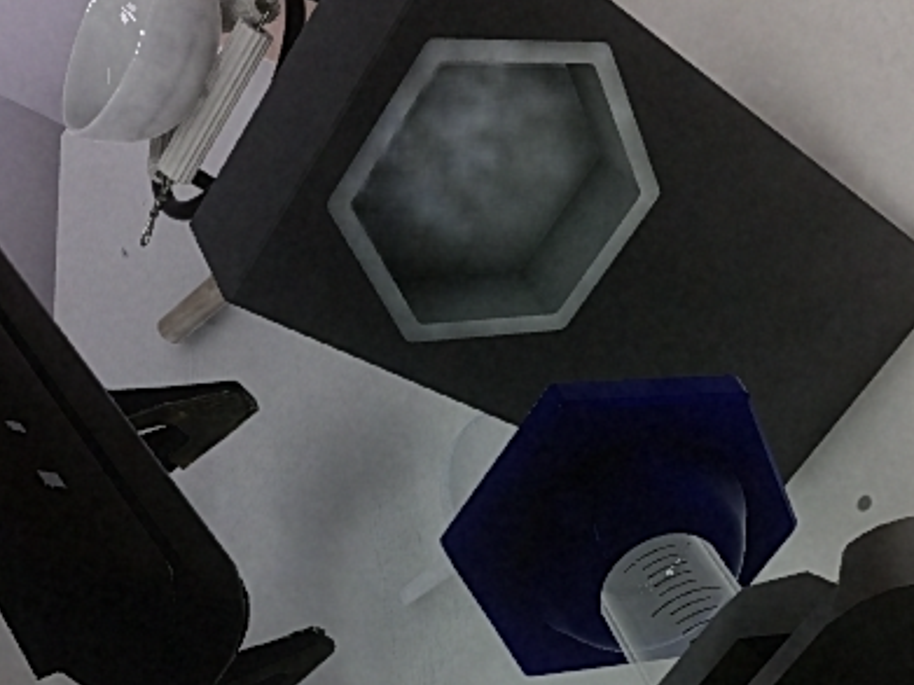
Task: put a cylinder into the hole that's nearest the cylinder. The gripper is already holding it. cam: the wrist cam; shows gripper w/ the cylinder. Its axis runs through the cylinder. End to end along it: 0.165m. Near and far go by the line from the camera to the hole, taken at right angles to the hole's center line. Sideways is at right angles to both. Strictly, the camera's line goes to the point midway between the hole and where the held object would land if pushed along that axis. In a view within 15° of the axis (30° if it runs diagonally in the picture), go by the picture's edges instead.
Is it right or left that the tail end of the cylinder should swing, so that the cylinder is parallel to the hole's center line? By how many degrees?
Right, 2°
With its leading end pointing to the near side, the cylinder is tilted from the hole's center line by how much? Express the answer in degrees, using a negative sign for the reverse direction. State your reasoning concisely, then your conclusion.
Leading end at [621, 523]
20 mm back along its center line: [668, 598]
If it were straight, that would be at [680, 604]
The difference has a component of 10.8 px to the near side
At about 4.19 px/mm, that's 10.8 / 4.19 = 2.6 mm
Its tail end leans asin(2.6 / 20) = 7° that way, so its leading end points to the far side
So: -7
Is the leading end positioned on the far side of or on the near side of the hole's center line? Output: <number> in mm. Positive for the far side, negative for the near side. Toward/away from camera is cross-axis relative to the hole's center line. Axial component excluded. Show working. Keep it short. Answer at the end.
Leading end at [621, 523], hole at [503, 199]
Gap along the axis ≈ 89.2 mm
Pushed straight in, it lands at [432, 264]
Its miss has a component of 4.7 px to the far side
Scale that way ≈ 4.2 px/mm
Offset = 4.7 / 4.2 = 1.1 mm
So: 1.1
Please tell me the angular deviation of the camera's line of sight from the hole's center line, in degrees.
33°
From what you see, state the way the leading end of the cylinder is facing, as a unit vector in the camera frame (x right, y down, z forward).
[-0.34, -0.56, 0.76]
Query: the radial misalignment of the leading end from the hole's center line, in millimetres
19.7 mm
